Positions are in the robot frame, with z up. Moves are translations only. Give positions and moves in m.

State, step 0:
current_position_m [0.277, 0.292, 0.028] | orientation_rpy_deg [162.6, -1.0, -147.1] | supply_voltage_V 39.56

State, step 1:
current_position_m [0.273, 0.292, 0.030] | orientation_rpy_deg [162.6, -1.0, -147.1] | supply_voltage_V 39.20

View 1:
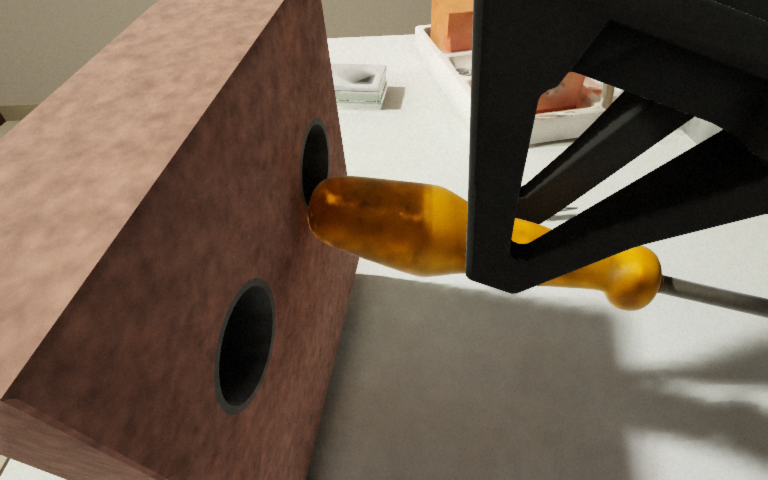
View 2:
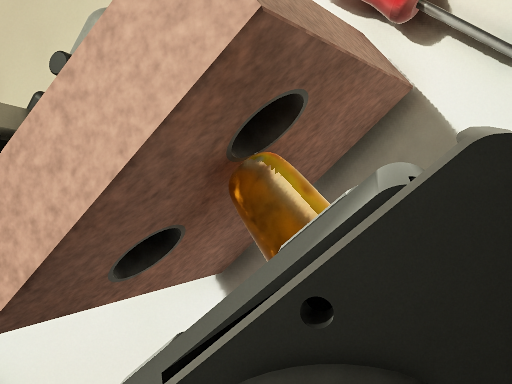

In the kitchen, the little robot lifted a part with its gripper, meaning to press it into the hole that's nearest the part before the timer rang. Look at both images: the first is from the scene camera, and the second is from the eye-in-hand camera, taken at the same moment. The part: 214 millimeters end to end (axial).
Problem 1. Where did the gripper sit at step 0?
[0.277, 0.292, 0.028]
